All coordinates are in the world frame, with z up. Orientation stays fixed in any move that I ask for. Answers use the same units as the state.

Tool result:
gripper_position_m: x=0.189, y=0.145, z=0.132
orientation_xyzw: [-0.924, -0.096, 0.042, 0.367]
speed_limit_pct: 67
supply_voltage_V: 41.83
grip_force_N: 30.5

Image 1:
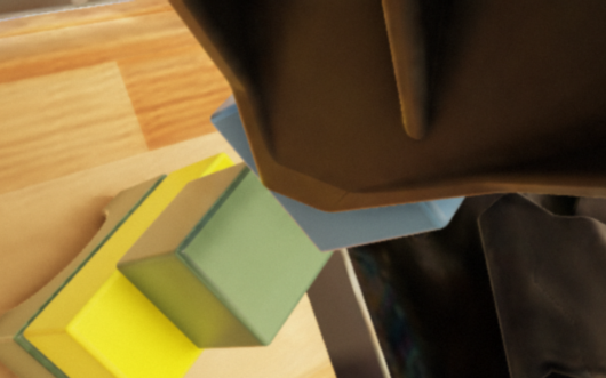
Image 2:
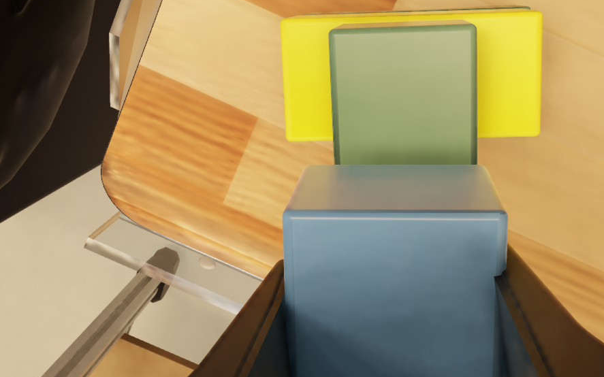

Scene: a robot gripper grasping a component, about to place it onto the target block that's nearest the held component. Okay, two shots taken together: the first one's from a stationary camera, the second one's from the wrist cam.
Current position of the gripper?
x=0.189, y=0.145, z=0.132
